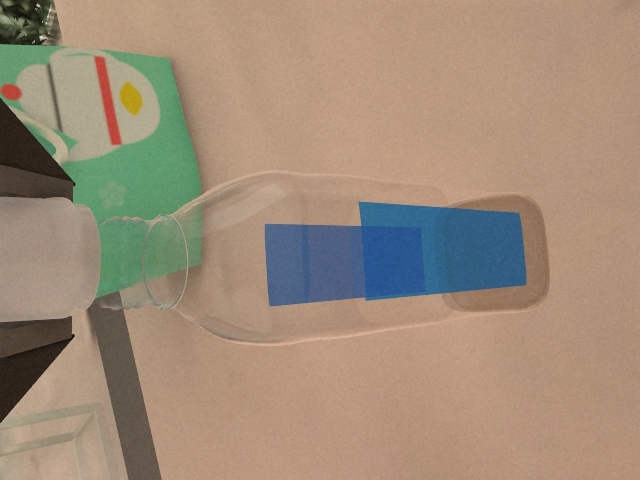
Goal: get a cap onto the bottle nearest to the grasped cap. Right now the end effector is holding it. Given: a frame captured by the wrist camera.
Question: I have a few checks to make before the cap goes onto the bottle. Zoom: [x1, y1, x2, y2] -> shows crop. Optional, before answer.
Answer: [0, 180, 180, 360]
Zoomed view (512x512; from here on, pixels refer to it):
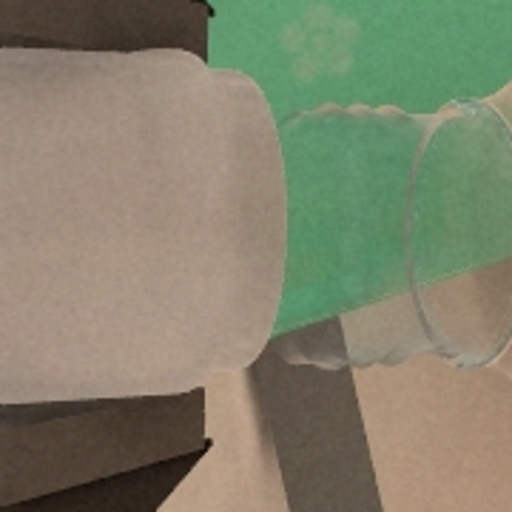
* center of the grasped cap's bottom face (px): (236, 219)
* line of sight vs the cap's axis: 73 degrees
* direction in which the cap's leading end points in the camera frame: [0.76, 0.00, 0.65]
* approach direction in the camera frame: [0.76, 0.00, 0.65]
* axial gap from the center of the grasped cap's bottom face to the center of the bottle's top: 7.6 mm
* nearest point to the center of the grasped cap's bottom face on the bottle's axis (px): (235, 238)
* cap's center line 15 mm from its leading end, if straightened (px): (65, 222)
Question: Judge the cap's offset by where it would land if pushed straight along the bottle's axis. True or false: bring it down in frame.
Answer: True
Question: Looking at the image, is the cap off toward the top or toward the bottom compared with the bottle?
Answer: It's off toward the top of the image.
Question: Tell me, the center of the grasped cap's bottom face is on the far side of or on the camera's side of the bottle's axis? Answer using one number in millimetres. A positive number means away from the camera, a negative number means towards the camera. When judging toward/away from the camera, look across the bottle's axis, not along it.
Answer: -0.4
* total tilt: 0 degrees
